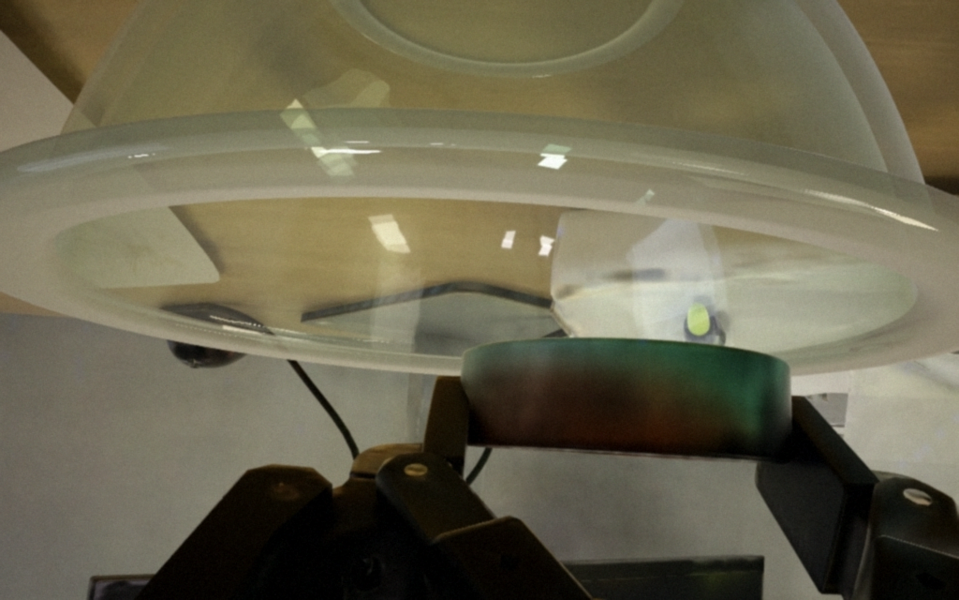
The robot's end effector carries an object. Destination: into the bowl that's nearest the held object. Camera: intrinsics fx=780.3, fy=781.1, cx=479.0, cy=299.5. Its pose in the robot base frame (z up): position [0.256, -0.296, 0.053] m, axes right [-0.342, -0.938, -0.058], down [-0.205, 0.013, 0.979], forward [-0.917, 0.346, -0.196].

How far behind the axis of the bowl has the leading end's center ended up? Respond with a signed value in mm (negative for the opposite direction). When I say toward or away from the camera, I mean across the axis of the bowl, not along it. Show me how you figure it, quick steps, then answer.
Leading end at [620, 361], bowl at [481, 334]
Gap along the axis ≈ 2.3 mm
Pushed straight in, it lands at [620, 350]
Its miss has a component of 9.8 px away from the viewer
Scale that way ≈ 0.73 px/mm
Offset = 9.8 / 0.73 = 13.4 mm
Final answer: 13.4

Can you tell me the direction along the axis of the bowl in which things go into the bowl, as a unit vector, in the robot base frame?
[0.00, 0.00, -1.00]

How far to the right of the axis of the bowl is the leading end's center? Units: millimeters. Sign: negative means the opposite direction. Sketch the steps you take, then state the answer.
Leading end at [620, 361], bowl at [481, 334]
Gap along the axis ≈ 2.3 mm
Pushed straight in, it lands at [620, 350]
Its miss has a component of 139.5 px to the right
Scale that way ≈ 4.97 px/mm
Offset = 139.5 / 4.97 = 28.1 mm
Final answer: 28.1

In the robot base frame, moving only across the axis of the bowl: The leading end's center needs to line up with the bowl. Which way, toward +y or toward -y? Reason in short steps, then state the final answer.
Move to the right ≈ -28.1 mm, along [-0.26, -0.97, 0.00]
Move away from the viewer ≈ -13.4 mm, along [-0.97, 0.26, 0.00]
y: -28.1 × -0.97 + -13.4 × 0.26 = 23.8 mm
Final answer: +y

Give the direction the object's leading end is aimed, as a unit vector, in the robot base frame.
[0.00, 0.00, -1.00]

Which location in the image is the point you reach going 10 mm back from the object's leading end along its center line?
[619, 410]

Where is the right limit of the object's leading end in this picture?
[784, 369]

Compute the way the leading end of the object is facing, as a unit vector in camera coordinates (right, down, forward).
[0.06, -0.98, 0.20]

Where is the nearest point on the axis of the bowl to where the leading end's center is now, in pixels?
[480, 346]
